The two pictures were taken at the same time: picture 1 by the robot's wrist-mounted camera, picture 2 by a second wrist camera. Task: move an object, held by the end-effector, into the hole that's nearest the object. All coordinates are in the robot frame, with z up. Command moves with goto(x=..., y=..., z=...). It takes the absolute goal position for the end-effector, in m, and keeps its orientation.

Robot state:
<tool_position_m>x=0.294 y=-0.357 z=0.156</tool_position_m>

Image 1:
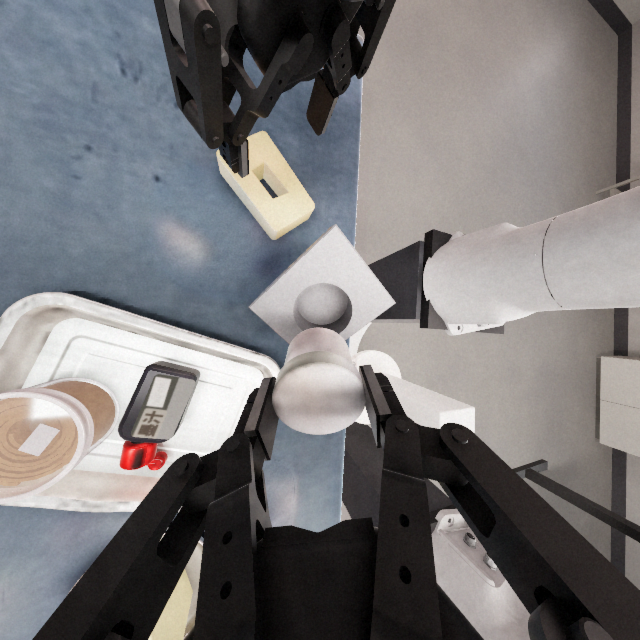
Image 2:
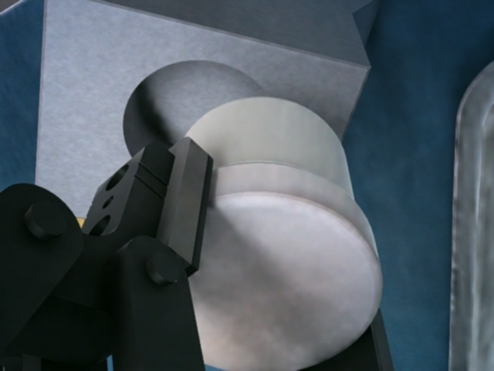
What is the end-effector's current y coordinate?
-0.357 m
